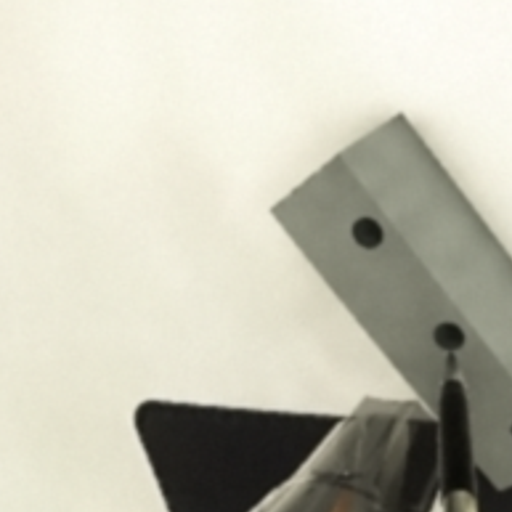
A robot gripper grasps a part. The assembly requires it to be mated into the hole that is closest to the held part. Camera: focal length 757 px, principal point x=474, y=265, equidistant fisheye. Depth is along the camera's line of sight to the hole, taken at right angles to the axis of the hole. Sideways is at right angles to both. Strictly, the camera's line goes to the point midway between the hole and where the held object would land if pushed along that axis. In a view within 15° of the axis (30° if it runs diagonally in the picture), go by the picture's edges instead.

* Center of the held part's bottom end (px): x=451, y=354
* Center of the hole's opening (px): x=449, y=336
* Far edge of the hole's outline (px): x=442, y=348
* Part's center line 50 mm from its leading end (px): x=456, y=455
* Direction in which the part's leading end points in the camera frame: [-0.05, -0.40, 0.91]
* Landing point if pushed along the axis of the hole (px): x=455, y=346
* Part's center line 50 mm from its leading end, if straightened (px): x=397, y=452

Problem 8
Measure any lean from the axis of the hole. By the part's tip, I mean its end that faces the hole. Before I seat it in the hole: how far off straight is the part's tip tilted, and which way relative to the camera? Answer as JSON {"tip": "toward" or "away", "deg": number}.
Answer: {"tip": "away", "deg": 8}

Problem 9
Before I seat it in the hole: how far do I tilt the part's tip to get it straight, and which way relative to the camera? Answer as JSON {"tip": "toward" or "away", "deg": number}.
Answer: {"tip": "toward", "deg": 8}

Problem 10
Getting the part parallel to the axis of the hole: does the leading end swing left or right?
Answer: Right
